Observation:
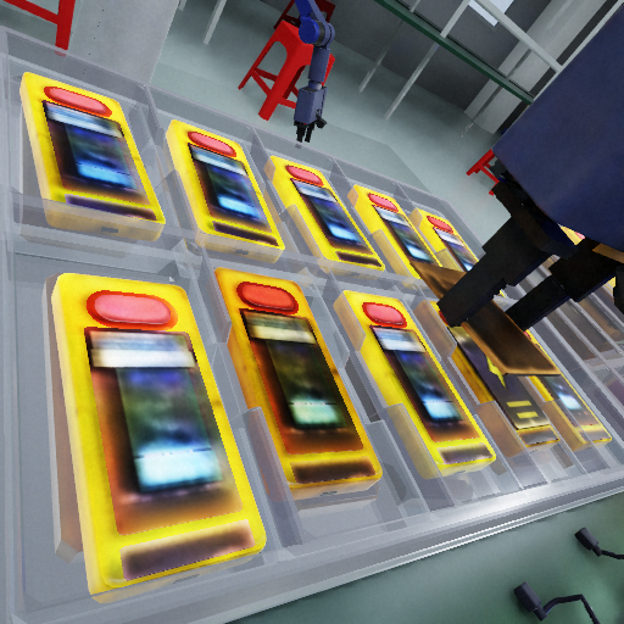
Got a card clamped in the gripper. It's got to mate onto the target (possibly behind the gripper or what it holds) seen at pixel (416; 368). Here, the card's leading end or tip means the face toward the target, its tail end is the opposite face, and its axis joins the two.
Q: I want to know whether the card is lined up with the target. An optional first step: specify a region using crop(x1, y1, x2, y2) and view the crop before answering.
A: crop(264, 140, 624, 500)
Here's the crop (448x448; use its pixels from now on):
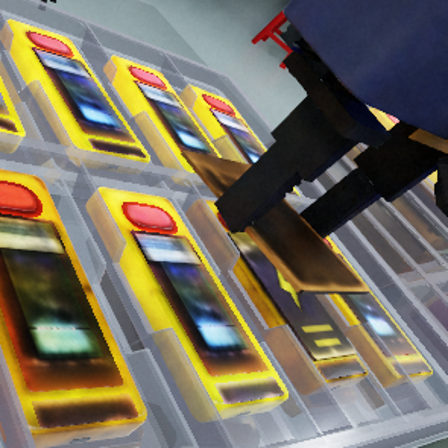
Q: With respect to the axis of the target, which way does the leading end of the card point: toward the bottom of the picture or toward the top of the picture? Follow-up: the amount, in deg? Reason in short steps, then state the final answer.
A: Leading end at [270, 221]
10 mm back along its center line: [284, 204]
If it were straight, that would be at [286, 206]
The difference has a component of 2.4 px toward the top of the picture
At about 2.33 px/mm, that's 2.4 / 2.33 = 1.0 mm
Its tail end leans asin(1.0 / 10) = 6° that way, so its leading end points toward the bottom of the picture
=> 6° down
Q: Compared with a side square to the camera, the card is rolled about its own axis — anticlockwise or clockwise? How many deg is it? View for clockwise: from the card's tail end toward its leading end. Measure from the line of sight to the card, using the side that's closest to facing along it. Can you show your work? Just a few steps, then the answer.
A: Across its leading end, its midline runs from [216, 160] to [335, 294]
Square to the camera, that would run from [194, 161] to [352, 285]
So it's rolled about 28° clockwise
=> 28° clockwise
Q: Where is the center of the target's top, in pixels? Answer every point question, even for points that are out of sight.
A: [189, 284]
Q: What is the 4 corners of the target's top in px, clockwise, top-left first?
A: [96, 184], [169, 196], [294, 396], [218, 409]
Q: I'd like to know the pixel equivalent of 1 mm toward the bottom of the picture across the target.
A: 2.0
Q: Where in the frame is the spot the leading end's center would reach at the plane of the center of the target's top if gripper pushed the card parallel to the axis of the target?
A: [194, 291]
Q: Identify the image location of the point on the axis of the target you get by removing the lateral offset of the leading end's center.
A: [264, 214]
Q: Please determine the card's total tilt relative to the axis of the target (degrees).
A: 6
